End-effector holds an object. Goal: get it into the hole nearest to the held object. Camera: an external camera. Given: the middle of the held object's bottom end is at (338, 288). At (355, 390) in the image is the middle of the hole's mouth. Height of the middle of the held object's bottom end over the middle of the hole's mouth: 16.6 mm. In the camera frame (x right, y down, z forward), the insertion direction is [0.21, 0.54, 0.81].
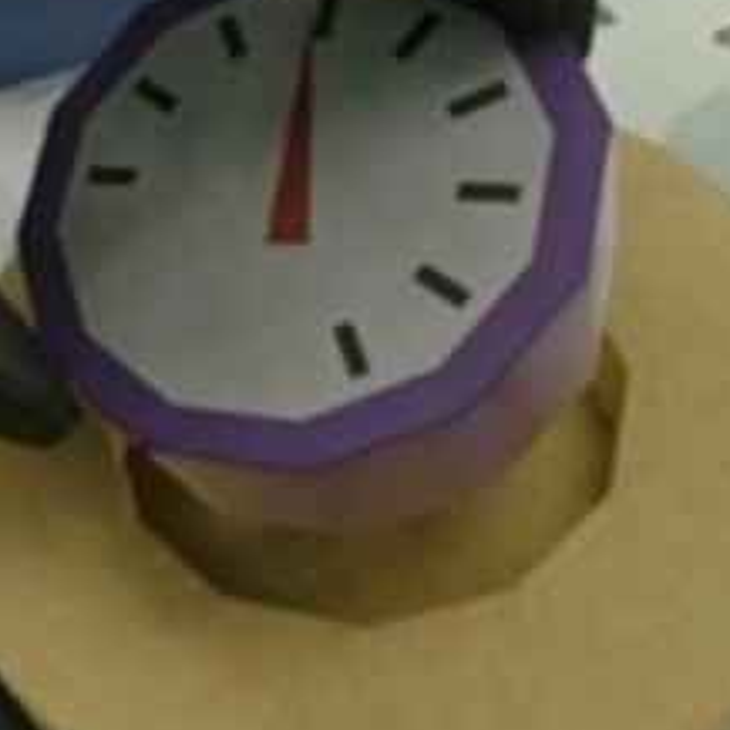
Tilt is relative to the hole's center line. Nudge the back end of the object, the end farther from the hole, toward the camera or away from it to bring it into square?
Away from it
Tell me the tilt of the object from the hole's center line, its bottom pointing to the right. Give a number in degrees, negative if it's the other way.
9
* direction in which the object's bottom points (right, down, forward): [0.36, 0.31, 0.88]
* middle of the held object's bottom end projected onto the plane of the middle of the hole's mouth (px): (347, 391)
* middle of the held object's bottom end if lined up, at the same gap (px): (346, 287)
